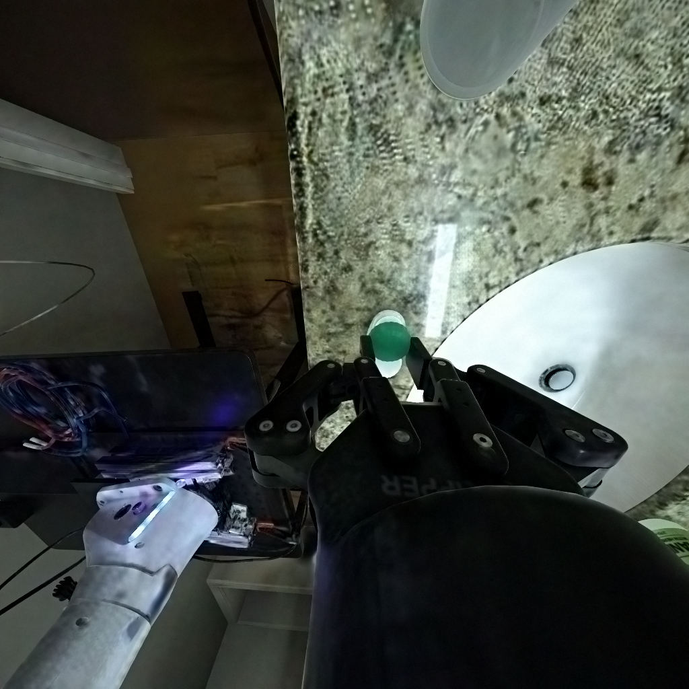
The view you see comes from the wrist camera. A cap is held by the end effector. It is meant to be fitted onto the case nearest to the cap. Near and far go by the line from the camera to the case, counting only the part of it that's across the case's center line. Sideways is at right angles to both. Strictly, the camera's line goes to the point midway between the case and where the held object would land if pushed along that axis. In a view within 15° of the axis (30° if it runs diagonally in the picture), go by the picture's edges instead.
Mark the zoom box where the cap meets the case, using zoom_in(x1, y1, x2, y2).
zoom_in(340, 300, 440, 400)
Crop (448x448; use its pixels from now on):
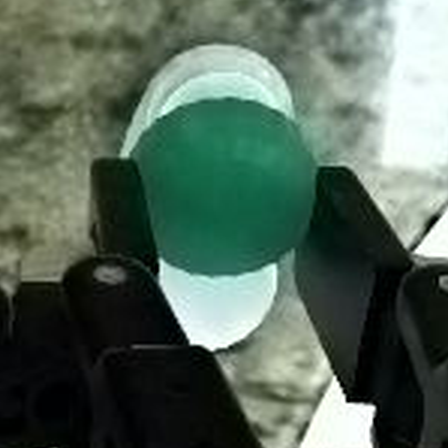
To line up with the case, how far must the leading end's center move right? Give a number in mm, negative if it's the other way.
2
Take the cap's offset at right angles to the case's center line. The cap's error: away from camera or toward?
Toward the camera.
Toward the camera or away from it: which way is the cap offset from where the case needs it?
Toward
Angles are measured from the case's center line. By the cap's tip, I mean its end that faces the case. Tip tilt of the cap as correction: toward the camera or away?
As correction, the tip should be tilted 12.5° away from the camera.
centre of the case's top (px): (220, 133)
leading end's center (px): (219, 177)
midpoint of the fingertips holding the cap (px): (215, 211)
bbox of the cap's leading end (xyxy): [123, 95, 317, 250]
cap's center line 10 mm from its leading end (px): (223, 214)
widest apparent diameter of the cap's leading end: 194 px
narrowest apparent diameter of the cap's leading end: 154 px
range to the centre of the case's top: 19.7 cm
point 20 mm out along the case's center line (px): (233, 173)
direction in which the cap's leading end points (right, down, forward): [0.08, -0.60, 0.79]
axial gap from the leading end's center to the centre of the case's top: 24 mm
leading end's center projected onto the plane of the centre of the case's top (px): (204, 129)
